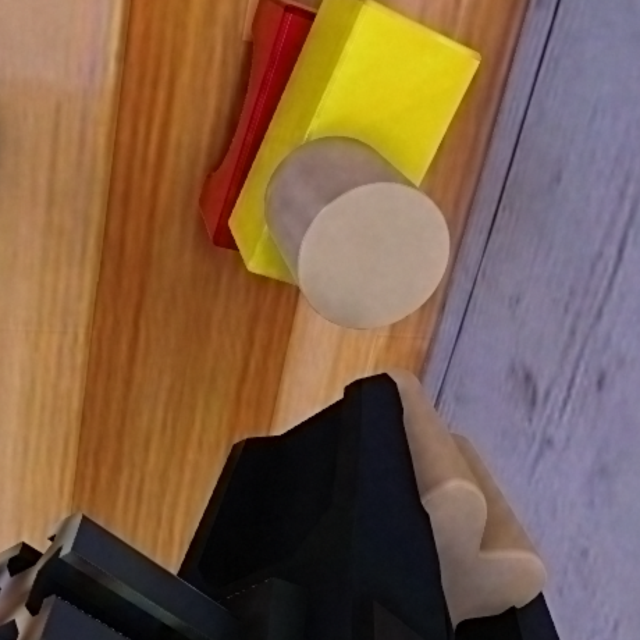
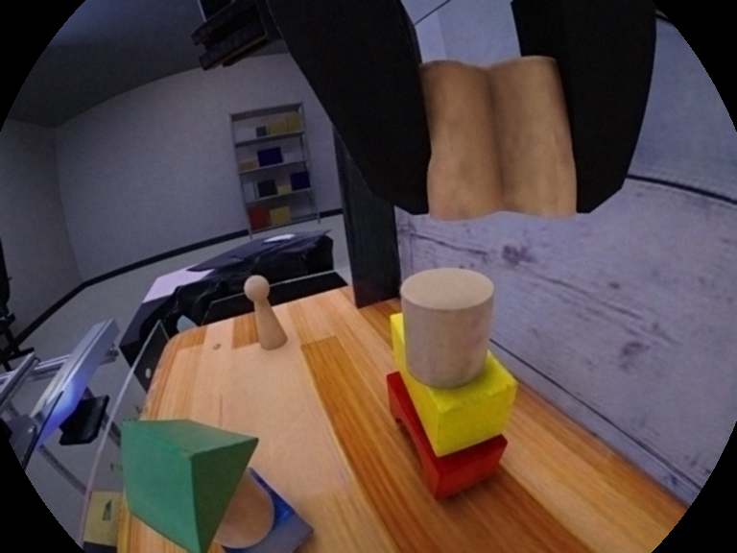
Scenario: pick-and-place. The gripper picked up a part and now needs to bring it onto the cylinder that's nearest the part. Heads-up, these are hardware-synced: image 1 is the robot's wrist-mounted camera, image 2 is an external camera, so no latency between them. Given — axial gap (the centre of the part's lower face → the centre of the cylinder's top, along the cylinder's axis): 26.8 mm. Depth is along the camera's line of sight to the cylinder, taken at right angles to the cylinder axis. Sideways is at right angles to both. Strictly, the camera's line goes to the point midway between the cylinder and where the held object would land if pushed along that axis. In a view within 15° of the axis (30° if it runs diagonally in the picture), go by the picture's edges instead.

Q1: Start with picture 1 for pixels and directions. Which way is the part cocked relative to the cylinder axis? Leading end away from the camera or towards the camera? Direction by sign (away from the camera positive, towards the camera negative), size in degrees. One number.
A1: +2.1

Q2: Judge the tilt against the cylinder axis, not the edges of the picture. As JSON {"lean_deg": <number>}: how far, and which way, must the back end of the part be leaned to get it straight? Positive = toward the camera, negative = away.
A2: {"lean_deg": -2.1}

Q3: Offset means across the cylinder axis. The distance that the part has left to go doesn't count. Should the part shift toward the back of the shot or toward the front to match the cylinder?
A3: Toward the front

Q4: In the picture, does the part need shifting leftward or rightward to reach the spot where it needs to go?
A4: It needs shifting rightward.

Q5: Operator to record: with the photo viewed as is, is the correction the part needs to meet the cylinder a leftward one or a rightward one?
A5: Rightward

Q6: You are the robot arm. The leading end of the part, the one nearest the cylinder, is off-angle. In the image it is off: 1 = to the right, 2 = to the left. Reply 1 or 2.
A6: 1

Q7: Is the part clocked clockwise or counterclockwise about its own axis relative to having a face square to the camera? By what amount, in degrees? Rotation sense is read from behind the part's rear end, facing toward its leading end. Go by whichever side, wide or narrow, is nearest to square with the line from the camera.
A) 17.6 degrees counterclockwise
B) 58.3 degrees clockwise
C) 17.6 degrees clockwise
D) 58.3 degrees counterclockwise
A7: A
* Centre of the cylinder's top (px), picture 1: (376, 259)
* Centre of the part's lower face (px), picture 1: (376, 462)
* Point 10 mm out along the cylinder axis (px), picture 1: (396, 284)
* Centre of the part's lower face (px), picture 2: (497, 202)
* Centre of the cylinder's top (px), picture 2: (447, 284)
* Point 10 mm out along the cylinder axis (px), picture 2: (447, 252)
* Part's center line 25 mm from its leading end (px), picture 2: (480, 76)
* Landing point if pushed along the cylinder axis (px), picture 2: (491, 321)
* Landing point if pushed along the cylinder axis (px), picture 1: (328, 367)
